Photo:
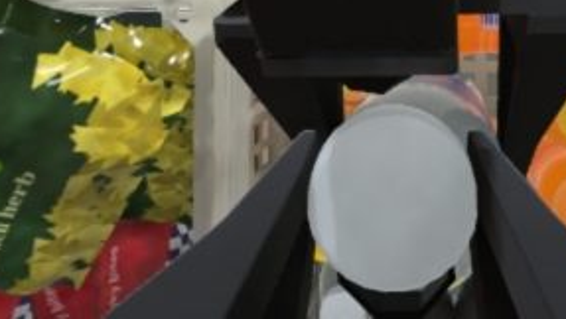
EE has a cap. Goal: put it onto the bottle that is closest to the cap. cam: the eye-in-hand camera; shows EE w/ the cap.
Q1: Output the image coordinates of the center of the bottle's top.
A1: (394, 255)
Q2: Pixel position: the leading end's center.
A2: (393, 182)
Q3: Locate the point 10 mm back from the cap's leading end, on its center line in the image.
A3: (392, 200)
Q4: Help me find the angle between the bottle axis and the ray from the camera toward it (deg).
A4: 23°
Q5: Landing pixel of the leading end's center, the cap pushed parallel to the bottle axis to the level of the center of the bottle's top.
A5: (395, 176)
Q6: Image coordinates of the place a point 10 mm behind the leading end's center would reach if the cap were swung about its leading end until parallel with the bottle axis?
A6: (387, 199)
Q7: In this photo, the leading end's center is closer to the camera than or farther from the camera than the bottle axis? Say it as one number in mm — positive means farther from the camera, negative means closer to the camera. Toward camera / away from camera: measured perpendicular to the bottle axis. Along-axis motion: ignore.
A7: -14.6
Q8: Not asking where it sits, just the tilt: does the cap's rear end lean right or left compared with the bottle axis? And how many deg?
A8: right, 5°
